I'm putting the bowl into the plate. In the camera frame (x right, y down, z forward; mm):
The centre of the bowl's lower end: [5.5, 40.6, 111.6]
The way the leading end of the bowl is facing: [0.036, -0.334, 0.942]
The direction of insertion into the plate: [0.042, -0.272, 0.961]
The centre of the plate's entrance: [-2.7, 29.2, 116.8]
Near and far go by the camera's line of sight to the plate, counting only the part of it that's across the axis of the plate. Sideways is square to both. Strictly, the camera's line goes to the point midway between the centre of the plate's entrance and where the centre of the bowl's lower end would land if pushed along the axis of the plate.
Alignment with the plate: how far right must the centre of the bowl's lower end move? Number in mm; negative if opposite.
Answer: -9
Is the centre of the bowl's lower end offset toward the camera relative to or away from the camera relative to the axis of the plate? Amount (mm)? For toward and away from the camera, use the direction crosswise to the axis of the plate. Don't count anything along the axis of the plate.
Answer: 9 mm away
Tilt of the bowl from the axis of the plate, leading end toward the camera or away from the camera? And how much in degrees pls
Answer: 4° toward
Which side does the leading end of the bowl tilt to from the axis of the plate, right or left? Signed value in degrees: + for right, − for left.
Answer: -1
